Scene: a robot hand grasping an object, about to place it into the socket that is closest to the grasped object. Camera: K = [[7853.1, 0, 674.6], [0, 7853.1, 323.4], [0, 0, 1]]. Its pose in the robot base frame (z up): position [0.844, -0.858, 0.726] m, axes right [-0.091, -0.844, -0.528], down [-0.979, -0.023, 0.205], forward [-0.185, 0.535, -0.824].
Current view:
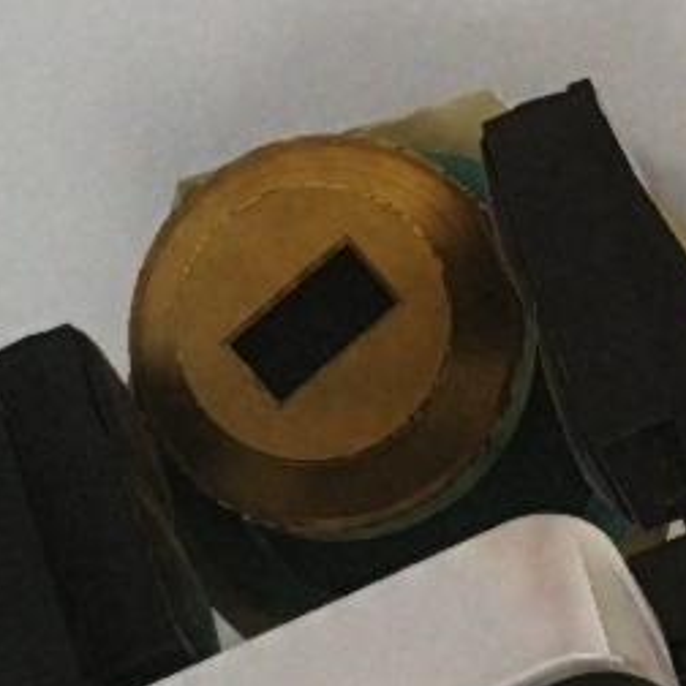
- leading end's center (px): (340, 343)
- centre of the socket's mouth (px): (409, 404)
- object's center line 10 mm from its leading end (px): (323, 331)
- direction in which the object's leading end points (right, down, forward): [0.13, 0.13, 0.98]
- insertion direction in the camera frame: [0.10, 0.07, 0.99]
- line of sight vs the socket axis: 8°
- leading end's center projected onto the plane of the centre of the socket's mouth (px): (342, 344)
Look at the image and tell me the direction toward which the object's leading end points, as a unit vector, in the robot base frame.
[-0.32, 0.41, -0.85]
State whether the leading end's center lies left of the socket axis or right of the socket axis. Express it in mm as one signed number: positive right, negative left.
-7.2
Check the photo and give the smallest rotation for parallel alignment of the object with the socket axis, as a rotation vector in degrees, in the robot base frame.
[2, -3, -2]
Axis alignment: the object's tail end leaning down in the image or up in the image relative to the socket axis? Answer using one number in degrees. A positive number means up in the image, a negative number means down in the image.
4
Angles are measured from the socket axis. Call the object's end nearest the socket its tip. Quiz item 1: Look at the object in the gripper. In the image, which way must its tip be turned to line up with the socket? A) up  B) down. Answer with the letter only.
A
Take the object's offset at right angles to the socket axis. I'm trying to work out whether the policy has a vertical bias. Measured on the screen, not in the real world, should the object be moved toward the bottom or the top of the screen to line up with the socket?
Bottom
